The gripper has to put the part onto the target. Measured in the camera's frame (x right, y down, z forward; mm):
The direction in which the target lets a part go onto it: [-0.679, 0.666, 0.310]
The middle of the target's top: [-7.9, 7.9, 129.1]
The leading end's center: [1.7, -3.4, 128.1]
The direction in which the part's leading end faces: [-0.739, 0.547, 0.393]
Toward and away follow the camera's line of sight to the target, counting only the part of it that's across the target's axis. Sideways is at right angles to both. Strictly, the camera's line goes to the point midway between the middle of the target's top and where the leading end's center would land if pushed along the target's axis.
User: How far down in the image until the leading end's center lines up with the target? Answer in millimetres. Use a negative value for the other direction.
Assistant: 1.4
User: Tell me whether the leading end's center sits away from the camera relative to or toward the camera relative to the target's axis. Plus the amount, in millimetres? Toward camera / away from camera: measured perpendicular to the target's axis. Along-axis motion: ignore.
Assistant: Away, 3.7 mm
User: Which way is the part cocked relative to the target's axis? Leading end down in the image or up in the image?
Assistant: Up
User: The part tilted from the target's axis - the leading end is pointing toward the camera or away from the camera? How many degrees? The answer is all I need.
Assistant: Away, 5°
